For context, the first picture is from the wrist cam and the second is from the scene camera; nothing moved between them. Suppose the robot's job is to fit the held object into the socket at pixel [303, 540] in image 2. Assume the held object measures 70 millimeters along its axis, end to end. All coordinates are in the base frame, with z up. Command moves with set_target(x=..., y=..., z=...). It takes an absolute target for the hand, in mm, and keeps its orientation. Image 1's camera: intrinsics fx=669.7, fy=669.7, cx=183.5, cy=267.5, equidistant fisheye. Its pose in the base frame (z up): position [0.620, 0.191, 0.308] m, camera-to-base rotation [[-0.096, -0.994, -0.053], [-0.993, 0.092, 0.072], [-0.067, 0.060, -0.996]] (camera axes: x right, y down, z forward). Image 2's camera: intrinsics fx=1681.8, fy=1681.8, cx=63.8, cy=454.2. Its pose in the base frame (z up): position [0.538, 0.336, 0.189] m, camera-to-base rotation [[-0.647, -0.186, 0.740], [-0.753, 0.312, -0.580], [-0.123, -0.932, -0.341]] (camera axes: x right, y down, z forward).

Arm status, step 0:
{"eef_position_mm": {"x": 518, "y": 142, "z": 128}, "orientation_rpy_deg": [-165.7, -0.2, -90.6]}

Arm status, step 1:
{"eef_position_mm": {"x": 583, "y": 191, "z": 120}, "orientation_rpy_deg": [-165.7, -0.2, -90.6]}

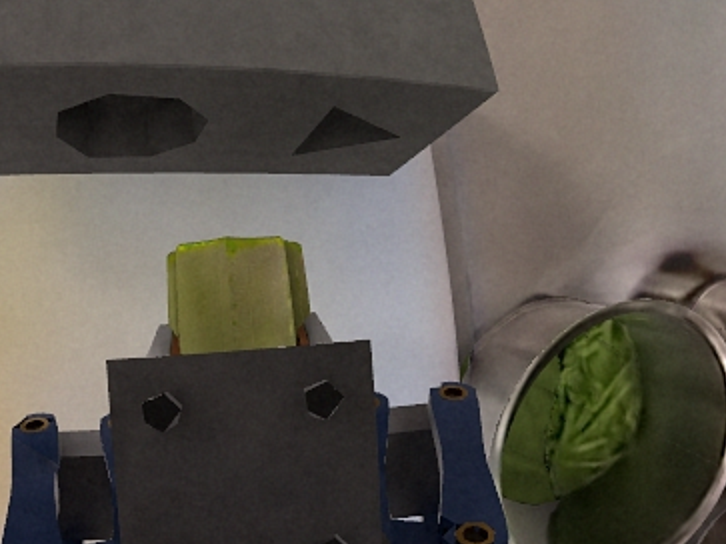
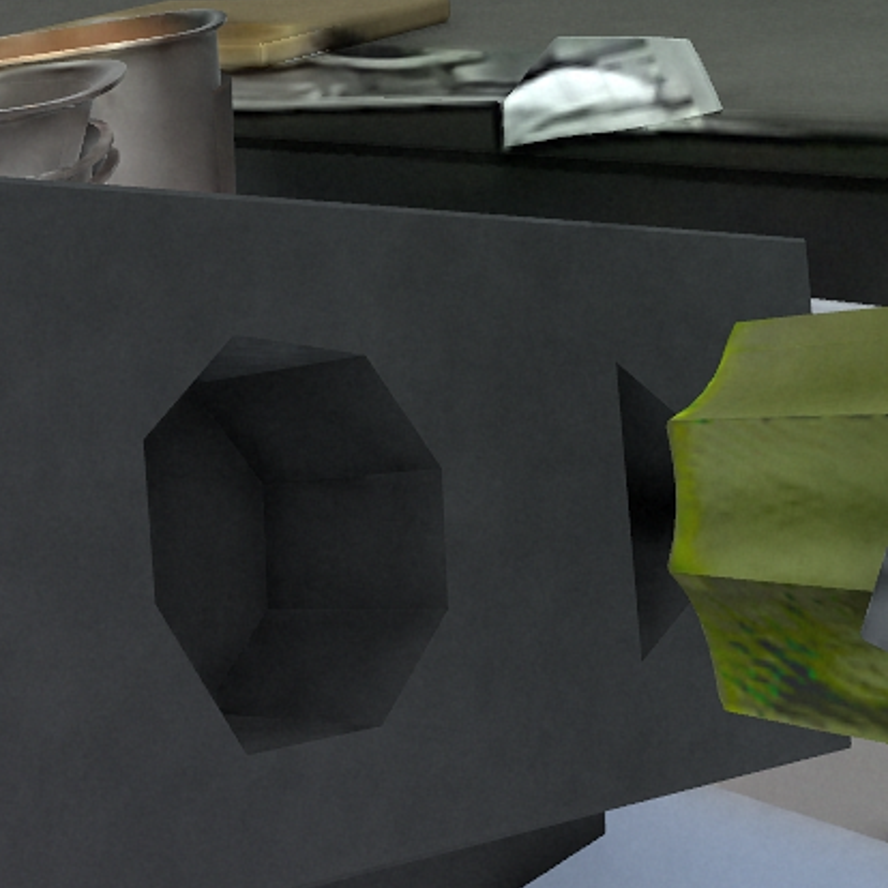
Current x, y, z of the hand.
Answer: {"x": 583, "y": 191, "z": 120}
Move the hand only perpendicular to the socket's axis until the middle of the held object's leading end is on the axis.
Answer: set_target(x=585, y=217, z=128)
